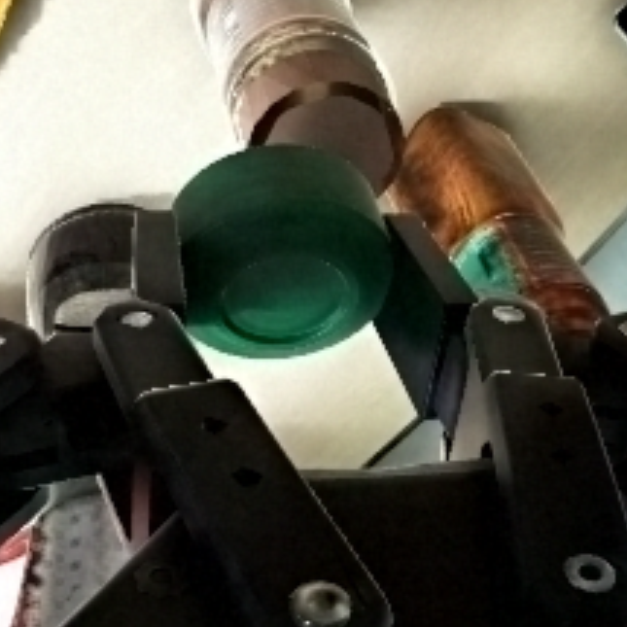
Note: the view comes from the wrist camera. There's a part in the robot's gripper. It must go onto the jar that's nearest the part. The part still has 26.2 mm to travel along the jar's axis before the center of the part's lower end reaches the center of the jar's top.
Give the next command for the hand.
Tilt the part's tail end 4° right and 8° towards the camera, pivoting on its leading end. Shift the part 14.5 mm right and 5.7 mm away from the camera. Then guide it straight on.

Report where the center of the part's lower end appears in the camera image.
(273, 226)

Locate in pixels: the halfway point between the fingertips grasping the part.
(272, 257)

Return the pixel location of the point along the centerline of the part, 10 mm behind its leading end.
(279, 264)

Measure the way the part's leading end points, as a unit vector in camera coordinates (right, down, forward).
[-0.02, -0.65, 0.76]

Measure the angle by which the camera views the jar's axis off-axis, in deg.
33

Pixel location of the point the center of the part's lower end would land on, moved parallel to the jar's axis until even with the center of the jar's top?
(255, 156)

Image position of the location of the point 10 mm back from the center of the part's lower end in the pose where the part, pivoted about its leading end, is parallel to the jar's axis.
(280, 258)
